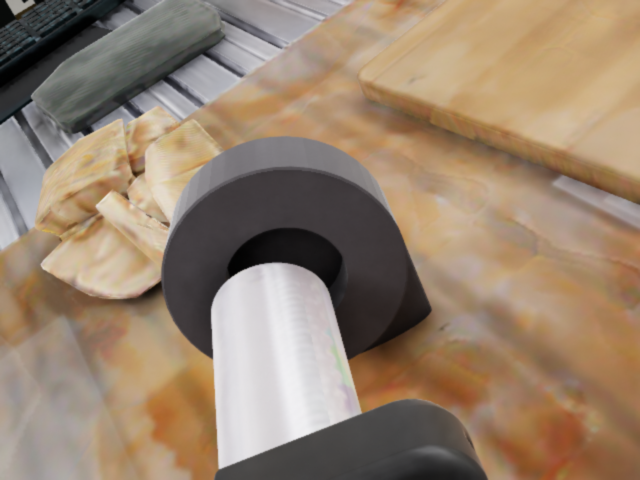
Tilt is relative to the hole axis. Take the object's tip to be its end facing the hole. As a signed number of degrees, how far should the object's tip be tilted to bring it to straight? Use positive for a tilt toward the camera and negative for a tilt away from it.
-8°
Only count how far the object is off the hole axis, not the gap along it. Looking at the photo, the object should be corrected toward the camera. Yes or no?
Yes
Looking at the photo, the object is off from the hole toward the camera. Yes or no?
No
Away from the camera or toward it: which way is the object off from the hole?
away
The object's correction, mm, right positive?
6.0 mm
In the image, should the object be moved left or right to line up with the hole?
Right
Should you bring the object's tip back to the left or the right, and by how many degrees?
The right, 4°
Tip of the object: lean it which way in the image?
Right
